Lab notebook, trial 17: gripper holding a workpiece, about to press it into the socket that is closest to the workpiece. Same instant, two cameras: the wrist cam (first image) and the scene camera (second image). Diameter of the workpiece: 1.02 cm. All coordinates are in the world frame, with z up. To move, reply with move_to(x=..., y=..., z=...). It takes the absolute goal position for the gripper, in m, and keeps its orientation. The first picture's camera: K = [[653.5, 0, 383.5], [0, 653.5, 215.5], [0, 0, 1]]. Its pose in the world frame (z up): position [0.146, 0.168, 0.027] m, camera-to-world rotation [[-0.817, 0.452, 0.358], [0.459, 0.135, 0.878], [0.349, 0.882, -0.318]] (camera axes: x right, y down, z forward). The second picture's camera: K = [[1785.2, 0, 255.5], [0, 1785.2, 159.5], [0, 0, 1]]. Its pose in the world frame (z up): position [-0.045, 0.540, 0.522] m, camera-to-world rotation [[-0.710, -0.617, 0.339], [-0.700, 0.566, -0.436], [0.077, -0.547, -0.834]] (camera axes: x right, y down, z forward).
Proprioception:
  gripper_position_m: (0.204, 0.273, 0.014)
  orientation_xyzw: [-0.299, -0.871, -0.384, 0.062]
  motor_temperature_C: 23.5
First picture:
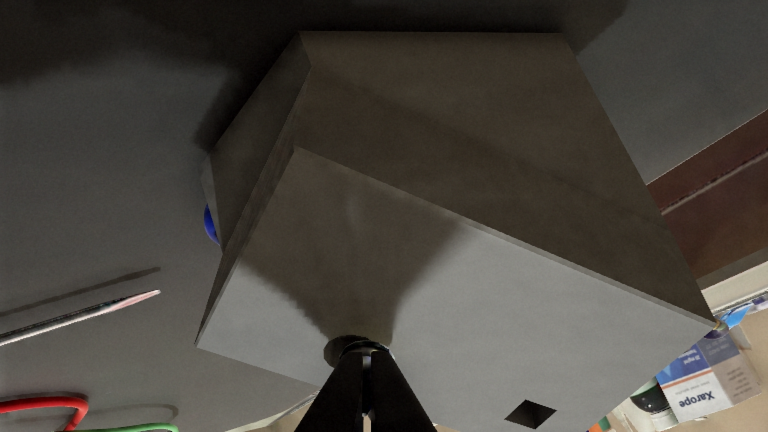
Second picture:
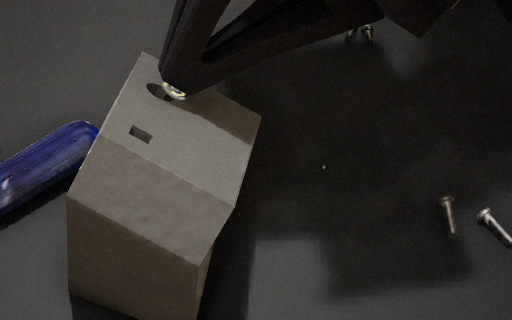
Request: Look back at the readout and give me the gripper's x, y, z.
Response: (0.204, 0.273, 0.014)

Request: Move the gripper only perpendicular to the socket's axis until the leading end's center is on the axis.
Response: move_to(x=0.208, y=0.274, z=0.014)

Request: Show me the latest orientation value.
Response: [-0.299, -0.871, -0.384, 0.062]
